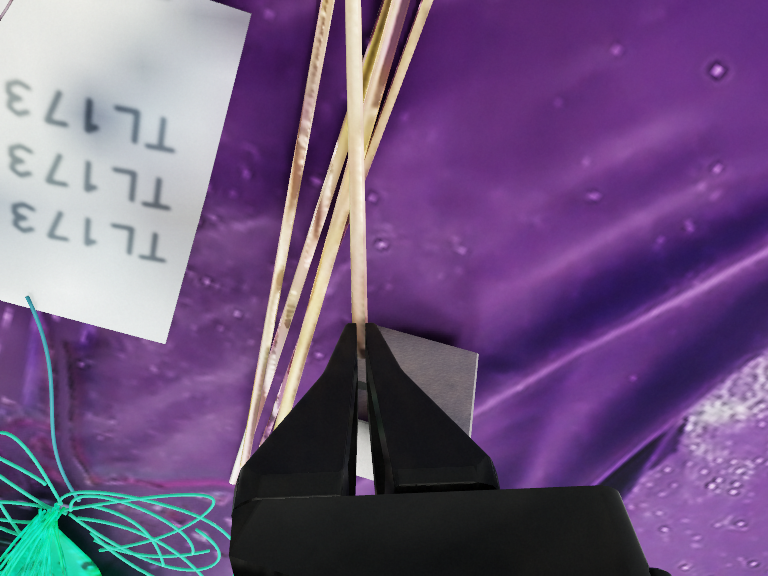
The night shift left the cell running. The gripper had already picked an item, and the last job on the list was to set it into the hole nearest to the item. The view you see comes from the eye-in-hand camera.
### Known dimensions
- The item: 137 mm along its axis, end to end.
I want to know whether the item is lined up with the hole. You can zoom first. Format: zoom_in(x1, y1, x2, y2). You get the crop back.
zoom_in(290, 250, 450, 410)
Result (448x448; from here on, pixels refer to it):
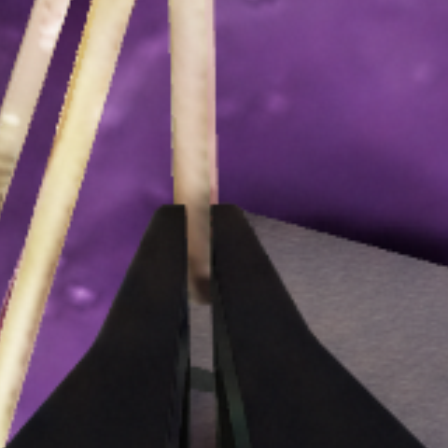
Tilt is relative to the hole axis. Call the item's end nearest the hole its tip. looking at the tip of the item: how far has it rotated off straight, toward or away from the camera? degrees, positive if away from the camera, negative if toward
+7°
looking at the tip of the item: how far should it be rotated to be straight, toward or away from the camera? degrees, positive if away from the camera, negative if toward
-7°
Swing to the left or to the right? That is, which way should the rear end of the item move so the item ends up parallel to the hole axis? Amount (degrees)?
Right, 10 deg
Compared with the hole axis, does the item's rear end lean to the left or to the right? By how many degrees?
Left, 10 deg
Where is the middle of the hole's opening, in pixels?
[198, 378]
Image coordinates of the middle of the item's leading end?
[197, 296]
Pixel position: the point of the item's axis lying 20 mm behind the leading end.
[194, 156]
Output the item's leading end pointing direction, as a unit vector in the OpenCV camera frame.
[-0.01, 0.82, 0.57]
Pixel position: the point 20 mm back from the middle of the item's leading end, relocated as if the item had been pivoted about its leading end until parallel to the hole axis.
[229, 149]
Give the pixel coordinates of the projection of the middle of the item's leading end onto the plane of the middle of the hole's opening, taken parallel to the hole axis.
[180, 375]
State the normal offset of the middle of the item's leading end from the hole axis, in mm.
2 mm
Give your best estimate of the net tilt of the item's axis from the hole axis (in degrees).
12 deg
